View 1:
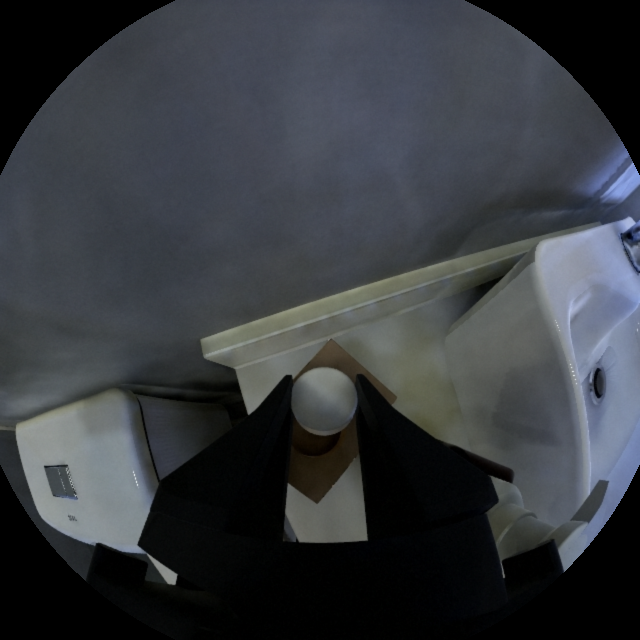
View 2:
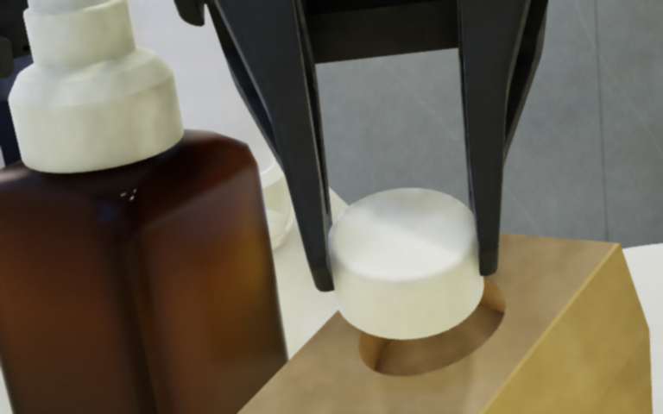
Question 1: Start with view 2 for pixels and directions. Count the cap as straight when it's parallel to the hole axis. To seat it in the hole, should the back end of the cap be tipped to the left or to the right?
left

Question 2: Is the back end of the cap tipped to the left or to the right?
right

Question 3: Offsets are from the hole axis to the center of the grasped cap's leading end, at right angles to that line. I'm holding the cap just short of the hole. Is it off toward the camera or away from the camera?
It's off toward the camera.

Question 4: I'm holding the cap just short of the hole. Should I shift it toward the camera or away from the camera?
I should shift it away from the camera.

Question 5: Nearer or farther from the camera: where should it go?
farther

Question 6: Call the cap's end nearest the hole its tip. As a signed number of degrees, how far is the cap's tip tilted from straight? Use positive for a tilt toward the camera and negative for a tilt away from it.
-12°

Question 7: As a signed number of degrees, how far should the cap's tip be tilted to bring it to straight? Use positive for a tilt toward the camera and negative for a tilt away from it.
+12°

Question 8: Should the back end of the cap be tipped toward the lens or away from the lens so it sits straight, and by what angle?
Away from the lens, 12°
